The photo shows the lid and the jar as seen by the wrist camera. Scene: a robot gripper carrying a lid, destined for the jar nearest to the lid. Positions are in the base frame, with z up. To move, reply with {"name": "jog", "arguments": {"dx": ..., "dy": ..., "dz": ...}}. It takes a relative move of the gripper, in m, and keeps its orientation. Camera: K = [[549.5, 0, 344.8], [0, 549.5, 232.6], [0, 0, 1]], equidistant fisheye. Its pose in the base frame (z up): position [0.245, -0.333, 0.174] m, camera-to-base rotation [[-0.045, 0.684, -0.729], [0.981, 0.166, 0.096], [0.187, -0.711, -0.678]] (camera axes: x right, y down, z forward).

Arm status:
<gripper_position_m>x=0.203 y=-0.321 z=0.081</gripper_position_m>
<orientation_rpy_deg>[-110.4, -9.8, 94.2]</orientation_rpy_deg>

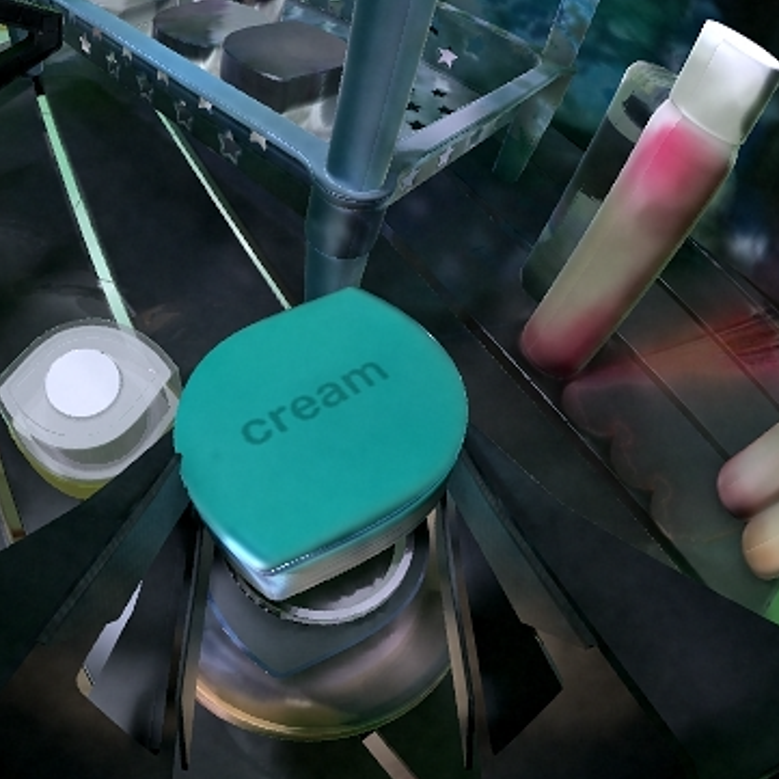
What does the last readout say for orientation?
[-110.4, -9.8, 94.2]
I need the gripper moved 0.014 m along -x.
{"name": "jog", "arguments": {"dx": -0.014, "dy": 0.000, "dz": 0.000}}
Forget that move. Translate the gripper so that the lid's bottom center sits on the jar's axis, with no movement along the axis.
{"name": "jog", "arguments": {"dx": 0.013, "dy": 0.002, "dz": 0.000}}
